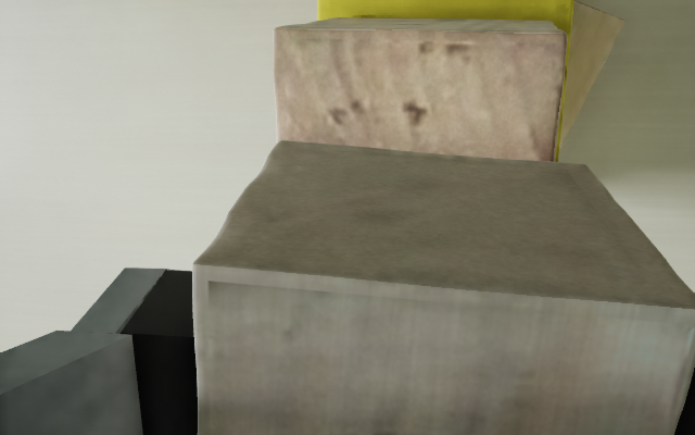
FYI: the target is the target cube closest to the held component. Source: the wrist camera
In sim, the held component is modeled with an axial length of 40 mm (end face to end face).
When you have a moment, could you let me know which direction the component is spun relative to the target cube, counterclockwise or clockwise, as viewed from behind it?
Clockwise

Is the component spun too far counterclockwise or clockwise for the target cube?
Clockwise

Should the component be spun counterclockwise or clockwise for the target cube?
Counterclockwise

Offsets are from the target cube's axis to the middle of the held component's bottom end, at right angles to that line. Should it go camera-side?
Yes.

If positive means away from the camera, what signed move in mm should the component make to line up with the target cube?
-6 mm

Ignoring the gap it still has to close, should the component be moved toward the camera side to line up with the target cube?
Yes

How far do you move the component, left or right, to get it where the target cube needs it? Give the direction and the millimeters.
8 mm left

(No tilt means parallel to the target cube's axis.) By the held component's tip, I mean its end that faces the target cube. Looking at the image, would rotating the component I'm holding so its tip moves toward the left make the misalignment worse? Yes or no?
Yes

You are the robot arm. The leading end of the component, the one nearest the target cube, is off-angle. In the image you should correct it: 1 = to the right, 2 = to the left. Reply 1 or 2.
1

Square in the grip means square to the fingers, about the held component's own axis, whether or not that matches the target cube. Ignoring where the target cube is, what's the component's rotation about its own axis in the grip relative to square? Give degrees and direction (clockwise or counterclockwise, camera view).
3° clockwise

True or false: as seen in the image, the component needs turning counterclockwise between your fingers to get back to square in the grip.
True
